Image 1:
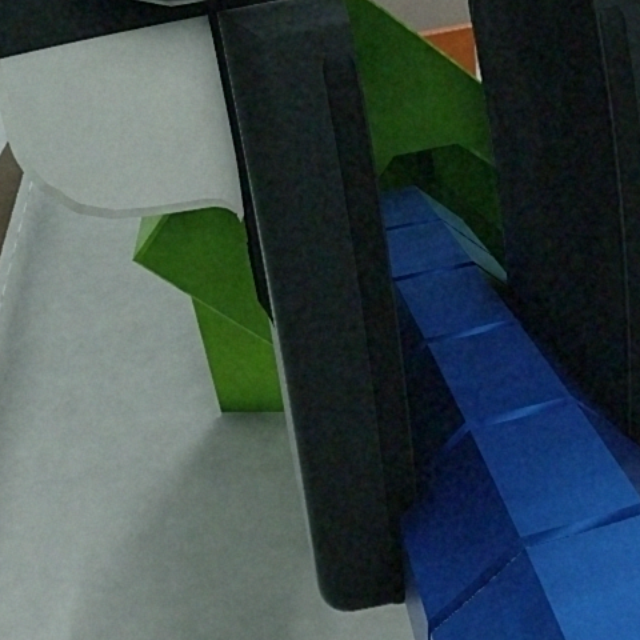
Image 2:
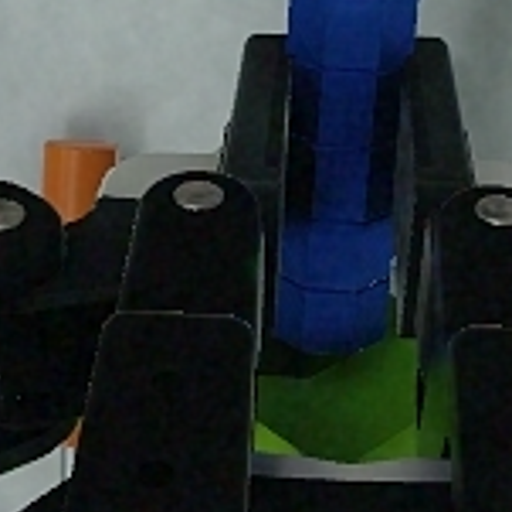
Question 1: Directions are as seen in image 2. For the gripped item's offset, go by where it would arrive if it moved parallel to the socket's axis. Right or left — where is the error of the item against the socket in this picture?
Right

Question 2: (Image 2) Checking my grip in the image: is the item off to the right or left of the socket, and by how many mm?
Right, 6.0 mm

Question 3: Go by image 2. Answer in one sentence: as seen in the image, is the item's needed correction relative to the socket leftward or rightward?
Its needed correction is leftward.

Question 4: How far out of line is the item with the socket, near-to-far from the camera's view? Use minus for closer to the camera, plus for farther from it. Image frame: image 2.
+1.4 mm

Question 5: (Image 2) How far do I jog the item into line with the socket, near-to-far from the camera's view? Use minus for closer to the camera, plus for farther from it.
-1.4 mm

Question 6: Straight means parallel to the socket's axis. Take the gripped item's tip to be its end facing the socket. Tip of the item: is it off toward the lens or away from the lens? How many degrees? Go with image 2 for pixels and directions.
Toward the lens, 4°

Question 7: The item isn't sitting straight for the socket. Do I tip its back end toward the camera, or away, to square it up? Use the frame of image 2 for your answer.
Toward

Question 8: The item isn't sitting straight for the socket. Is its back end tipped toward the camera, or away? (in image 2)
Away
